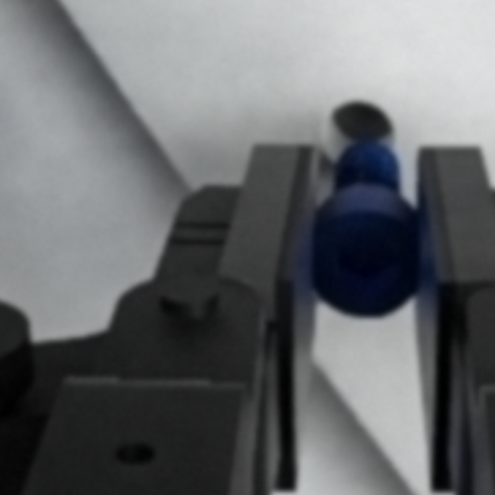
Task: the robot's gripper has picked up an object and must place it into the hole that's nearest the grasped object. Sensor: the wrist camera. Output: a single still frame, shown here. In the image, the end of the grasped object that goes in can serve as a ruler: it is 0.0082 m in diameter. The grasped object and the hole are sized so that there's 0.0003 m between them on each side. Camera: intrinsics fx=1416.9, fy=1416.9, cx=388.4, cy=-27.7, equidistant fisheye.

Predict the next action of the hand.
Swing the object's back end 4° left and 4° toward the camera, pivoting on its leading end. Shift the object 2 mm left and 3 mm toward the camera. Then slide it straight in.
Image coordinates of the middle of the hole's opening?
[357, 136]
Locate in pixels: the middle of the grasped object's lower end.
[367, 171]
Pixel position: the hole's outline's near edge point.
[366, 103]
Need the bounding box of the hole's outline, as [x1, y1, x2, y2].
[322, 102, 393, 171]
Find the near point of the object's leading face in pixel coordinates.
[376, 141]
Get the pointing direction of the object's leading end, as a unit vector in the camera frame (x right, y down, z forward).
[-0.01, -0.22, 0.98]
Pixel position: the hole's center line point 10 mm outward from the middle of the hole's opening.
[351, 157]
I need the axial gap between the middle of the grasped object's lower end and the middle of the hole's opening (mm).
3 mm
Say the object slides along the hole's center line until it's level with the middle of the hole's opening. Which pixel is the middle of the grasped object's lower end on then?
[369, 164]
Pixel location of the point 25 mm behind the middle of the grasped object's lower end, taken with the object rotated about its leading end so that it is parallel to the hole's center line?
[352, 235]
